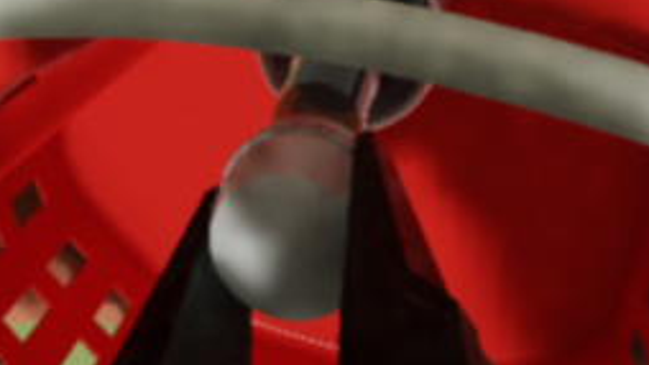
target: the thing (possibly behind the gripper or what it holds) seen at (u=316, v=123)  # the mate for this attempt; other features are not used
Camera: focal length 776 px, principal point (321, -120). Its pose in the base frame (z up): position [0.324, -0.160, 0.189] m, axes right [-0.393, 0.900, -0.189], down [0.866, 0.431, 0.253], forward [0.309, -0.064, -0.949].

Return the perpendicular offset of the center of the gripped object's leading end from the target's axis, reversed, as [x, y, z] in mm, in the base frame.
[-2.0, -2.1, 0.0]
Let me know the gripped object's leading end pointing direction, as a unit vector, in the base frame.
[0.09, 0.02, -1.00]
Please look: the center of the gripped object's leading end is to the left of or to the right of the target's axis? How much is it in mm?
Right, 1.8 mm
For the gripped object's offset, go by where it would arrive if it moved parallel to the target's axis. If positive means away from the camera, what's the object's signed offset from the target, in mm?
+2.2 mm
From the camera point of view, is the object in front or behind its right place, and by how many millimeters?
Behind, 2.2 mm
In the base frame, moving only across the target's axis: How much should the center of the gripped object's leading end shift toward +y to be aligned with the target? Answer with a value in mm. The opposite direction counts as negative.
-2.1
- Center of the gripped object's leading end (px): (309, 182)
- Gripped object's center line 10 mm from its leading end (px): (295, 224)
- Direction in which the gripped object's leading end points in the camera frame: [0.17, -0.17, 0.97]
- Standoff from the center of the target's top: 10.9 mm
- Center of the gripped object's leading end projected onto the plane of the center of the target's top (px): (324, 139)
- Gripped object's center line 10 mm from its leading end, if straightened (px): (294, 230)
